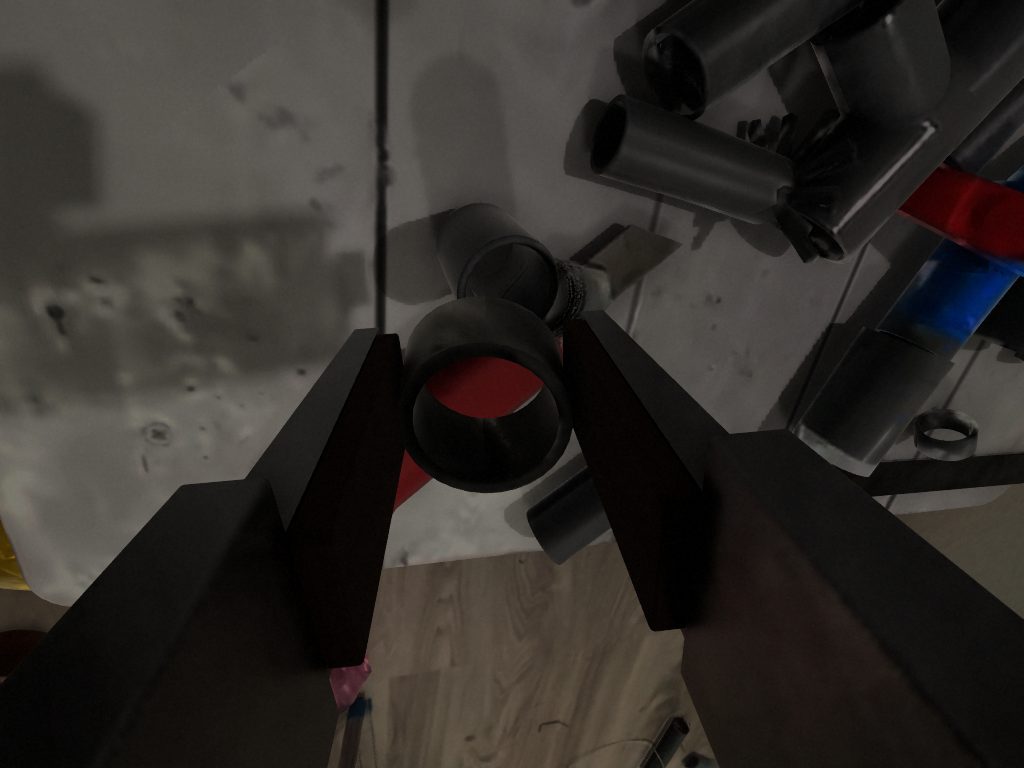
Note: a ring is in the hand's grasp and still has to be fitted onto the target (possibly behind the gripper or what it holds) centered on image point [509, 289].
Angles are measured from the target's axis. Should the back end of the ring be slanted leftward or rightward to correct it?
It should be slanted rightward.
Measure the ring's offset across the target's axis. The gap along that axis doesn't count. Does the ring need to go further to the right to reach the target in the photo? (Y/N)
Y
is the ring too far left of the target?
yes
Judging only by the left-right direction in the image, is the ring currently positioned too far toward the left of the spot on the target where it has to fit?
Yes
